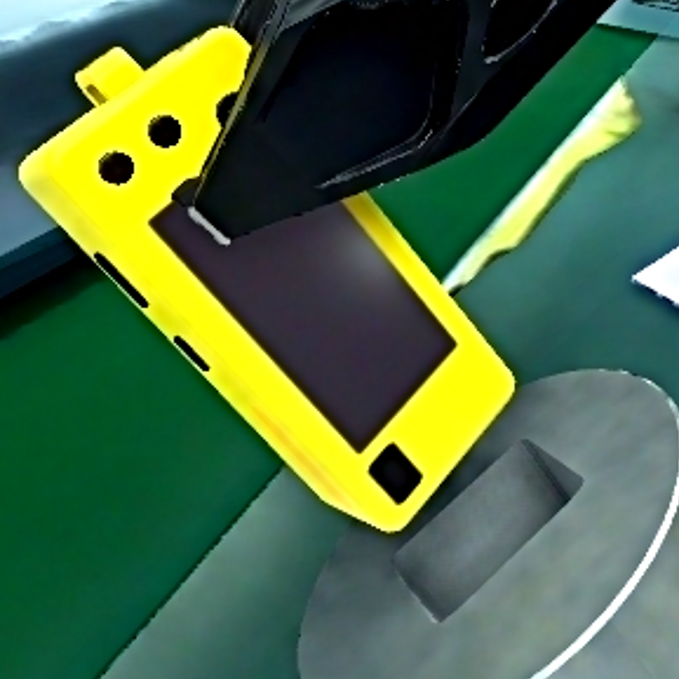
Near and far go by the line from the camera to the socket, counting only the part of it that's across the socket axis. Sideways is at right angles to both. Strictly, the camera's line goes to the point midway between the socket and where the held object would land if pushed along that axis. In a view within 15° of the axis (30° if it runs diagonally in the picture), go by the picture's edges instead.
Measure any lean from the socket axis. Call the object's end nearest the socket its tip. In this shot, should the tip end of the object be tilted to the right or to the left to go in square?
It should be tilted to the left.
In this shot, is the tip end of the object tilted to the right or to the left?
It's tilted to the right.
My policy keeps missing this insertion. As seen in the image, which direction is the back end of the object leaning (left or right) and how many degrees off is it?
Left, 3 degrees
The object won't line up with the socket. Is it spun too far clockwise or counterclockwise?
It's spun 12° too far counterclockwise.
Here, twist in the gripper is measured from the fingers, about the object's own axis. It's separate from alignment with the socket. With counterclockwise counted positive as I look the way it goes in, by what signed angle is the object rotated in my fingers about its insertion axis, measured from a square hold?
14°
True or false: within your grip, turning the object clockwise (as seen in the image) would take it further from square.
False
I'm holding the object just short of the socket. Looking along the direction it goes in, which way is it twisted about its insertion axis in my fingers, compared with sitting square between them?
Counterclockwise
